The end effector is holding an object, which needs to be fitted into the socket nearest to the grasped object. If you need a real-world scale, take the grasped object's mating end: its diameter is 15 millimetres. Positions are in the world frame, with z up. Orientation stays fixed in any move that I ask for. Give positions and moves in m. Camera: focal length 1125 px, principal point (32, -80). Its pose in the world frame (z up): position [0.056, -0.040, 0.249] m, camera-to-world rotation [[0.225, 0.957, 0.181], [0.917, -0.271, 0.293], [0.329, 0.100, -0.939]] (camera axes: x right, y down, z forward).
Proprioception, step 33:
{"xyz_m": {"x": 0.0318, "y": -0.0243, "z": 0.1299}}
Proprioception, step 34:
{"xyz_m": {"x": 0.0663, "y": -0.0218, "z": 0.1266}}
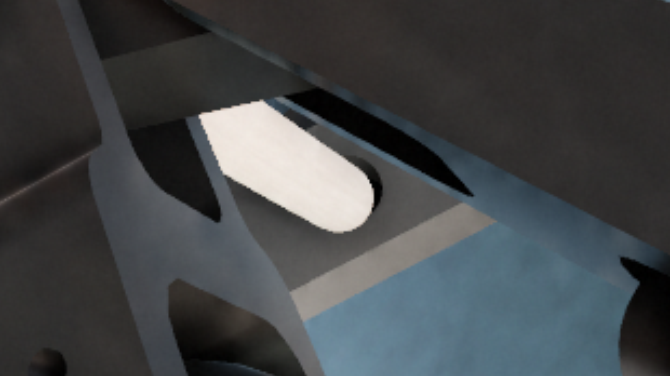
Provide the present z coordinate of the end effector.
0.1266
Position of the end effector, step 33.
{"x": 0.0318, "y": -0.0243, "z": 0.1299}
